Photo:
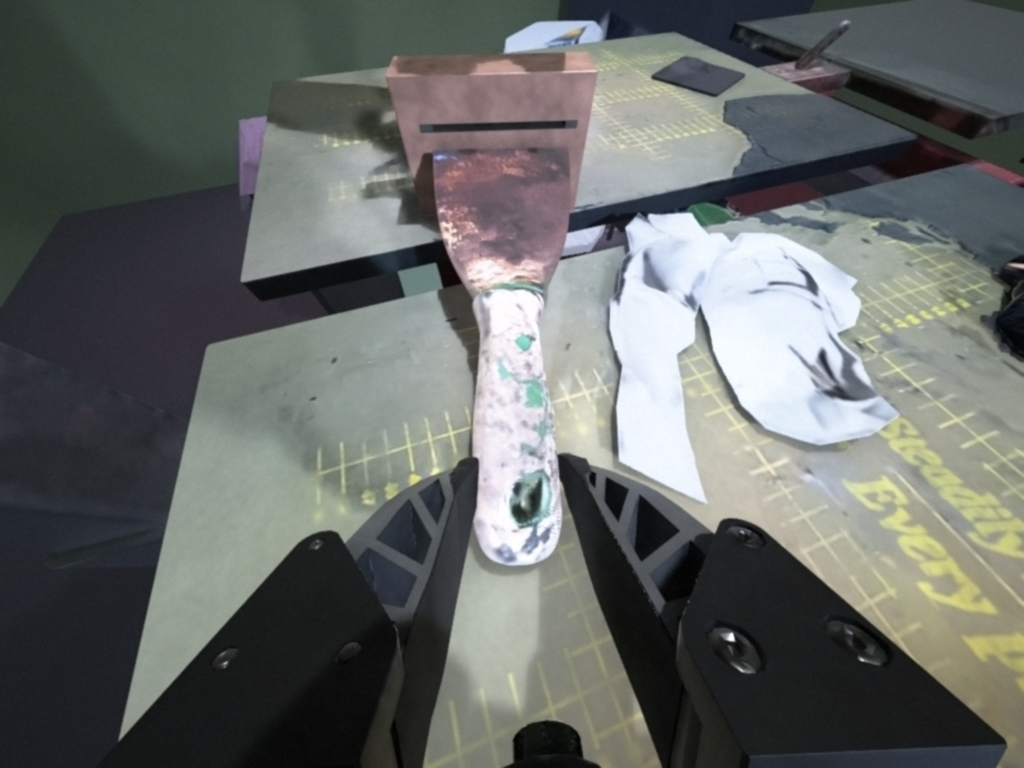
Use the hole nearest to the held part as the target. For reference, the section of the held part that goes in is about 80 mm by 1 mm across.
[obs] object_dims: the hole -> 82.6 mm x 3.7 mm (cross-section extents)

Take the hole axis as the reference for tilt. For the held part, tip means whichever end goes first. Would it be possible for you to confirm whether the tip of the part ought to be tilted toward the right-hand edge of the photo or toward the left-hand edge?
It ought to be tilted toward the left-hand edge.

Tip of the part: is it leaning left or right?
Right.

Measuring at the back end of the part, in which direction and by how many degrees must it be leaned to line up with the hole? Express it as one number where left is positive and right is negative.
-2°

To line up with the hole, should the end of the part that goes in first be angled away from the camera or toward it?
away

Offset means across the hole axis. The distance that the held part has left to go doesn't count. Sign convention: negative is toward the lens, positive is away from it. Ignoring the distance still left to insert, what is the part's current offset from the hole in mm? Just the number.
3.3
